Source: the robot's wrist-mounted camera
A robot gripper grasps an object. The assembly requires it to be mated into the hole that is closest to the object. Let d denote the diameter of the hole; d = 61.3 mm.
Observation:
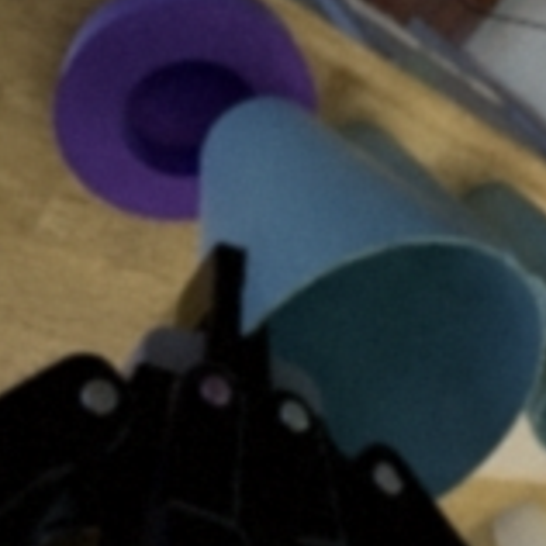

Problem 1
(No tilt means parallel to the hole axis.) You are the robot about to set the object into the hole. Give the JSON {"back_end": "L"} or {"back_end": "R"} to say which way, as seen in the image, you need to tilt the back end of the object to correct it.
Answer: {"back_end": "L"}

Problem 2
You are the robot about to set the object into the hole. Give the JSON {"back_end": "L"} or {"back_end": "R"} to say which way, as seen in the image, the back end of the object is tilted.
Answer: {"back_end": "R"}

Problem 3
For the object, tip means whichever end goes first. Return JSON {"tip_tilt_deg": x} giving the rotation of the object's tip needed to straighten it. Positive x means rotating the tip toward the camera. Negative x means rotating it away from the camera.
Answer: {"tip_tilt_deg": 7}

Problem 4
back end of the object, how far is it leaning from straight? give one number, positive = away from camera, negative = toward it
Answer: -7°

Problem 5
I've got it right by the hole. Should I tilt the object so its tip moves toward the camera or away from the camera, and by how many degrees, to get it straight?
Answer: Tip toward the camera, 7°

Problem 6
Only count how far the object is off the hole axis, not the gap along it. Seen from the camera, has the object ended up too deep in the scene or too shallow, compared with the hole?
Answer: Too deep

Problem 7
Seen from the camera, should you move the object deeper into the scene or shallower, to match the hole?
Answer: Shallower

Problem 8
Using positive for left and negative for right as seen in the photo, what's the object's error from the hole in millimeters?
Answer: -27.5 mm
